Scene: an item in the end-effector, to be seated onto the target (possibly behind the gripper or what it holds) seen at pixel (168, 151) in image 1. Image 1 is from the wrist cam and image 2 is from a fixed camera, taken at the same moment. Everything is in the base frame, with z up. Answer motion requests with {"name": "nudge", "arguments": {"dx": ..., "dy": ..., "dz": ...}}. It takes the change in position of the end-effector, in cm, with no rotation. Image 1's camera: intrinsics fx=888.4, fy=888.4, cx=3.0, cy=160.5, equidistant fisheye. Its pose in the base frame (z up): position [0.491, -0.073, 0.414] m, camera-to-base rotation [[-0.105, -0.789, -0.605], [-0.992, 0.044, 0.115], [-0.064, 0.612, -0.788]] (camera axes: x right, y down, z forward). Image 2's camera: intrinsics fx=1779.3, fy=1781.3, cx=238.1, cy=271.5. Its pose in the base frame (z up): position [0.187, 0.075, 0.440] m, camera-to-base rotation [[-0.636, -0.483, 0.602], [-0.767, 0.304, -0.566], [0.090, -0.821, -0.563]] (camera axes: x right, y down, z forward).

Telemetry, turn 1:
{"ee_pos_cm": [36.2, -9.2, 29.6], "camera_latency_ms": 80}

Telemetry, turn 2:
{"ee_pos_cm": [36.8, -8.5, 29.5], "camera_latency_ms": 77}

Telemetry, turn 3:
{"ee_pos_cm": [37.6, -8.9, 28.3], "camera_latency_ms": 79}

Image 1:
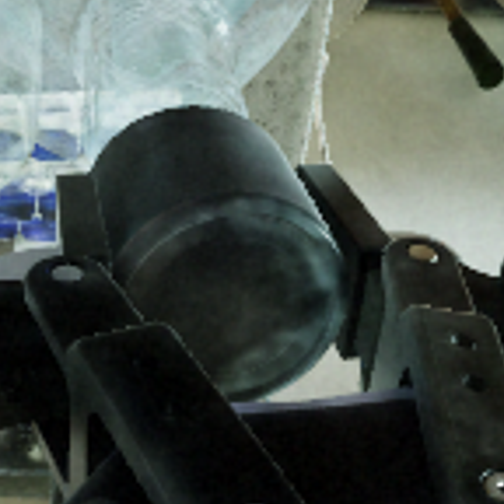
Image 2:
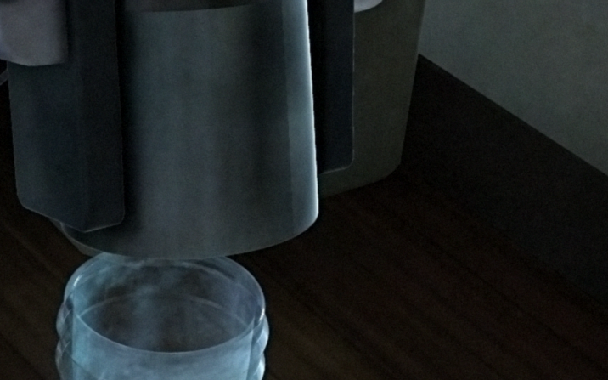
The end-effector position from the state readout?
[37.6, -8.9, 28.3]
